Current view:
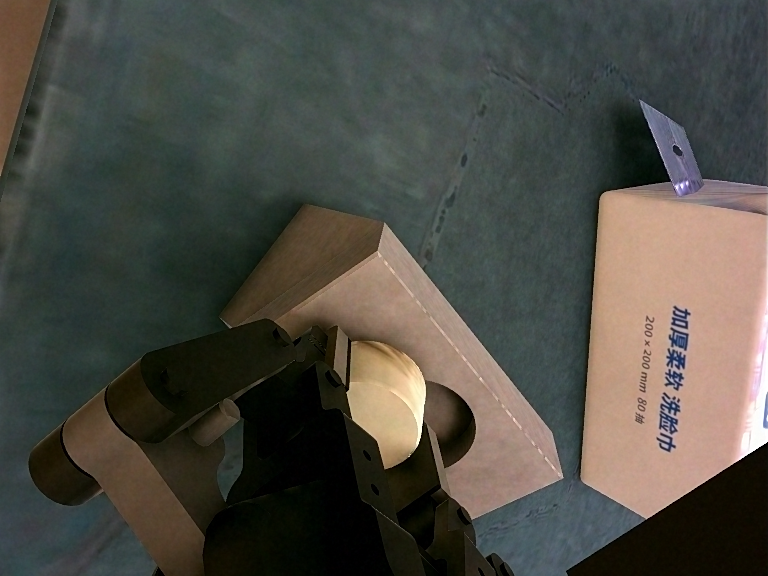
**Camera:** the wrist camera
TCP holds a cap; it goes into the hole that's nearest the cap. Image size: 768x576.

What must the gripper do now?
Move the cap 17.8 mm right and 16.8 mm farther from the camera. Then slide it straight in.
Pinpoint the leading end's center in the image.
(368, 388)
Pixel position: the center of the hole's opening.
(415, 428)
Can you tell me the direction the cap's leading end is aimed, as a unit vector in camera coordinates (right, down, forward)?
[0.11, -0.46, 0.88]
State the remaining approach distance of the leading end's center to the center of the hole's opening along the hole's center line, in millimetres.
3.0 mm
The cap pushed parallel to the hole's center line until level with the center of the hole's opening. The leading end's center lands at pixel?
(369, 383)
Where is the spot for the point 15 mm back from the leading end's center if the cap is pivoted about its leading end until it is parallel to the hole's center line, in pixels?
(363, 417)
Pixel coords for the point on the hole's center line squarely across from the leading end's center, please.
(415, 433)
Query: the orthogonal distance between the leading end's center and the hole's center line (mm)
24.5 mm
